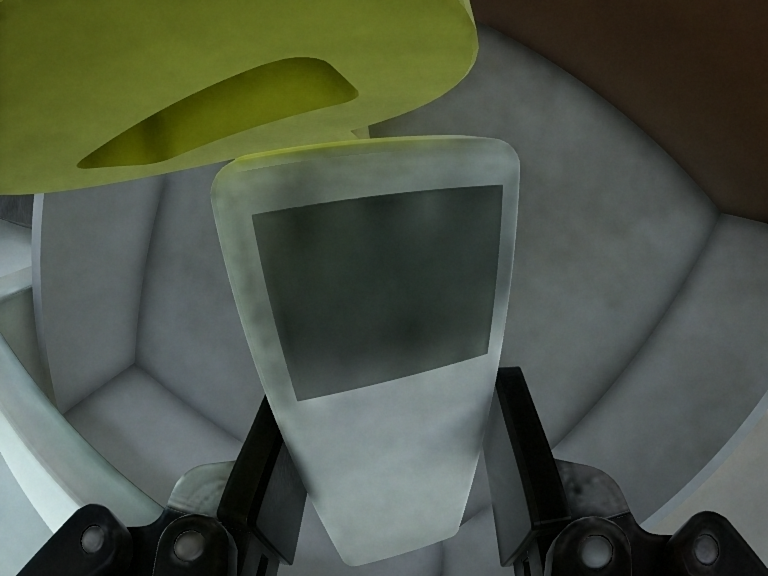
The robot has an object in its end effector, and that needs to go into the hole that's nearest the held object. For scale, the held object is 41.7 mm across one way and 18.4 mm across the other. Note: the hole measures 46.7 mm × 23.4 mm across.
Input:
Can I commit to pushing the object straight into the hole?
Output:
Not yet. Swing the object's rear end 12.0 degrees toward the camera, pivoting on its leading end. Twist it 25.8 degrees counterclockwise, as seen from its rear end. Move the object 23.3 mm left and 7.3 mm away from the camera. Then slide it straight in.
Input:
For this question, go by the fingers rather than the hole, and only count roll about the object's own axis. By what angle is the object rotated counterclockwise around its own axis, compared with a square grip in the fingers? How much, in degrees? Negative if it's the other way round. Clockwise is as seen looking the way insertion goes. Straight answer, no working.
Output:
-19.7
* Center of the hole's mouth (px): (202, 124)
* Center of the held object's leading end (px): (366, 140)
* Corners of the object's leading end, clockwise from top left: (207, 167), (228, 157), (465, 134), (523, 140)
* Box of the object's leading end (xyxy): [207, 134, 523, 167]
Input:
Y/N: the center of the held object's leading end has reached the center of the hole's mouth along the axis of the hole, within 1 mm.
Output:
No
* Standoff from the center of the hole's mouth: 8.3 mm
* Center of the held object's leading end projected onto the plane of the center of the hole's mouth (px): (358, 84)
